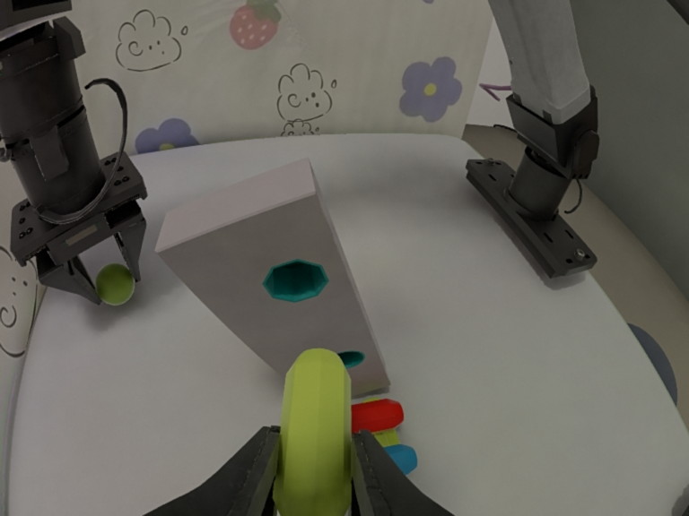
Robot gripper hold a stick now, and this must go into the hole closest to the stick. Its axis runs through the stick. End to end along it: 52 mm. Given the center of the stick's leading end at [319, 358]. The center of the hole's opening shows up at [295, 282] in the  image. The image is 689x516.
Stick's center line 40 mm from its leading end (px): [312, 482]
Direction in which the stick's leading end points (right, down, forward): [0.01, -0.64, 0.77]
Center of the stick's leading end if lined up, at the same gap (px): [304, 345]
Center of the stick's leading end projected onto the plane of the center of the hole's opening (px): [310, 299]
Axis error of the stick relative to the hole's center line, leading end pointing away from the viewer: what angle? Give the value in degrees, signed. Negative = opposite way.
6.8
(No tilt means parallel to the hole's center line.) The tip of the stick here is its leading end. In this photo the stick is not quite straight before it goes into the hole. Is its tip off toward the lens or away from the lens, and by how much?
Away from the lens, 6.8°
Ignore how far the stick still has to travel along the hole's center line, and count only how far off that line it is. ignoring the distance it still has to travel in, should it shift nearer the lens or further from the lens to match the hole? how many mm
nearer the lens, 11 mm
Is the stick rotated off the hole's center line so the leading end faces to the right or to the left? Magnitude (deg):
Right, 11.1 degrees
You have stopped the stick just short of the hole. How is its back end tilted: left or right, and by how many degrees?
Left, 11.1°
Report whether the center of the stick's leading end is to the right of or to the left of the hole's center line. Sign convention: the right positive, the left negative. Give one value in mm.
4
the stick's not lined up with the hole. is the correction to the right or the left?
to the left
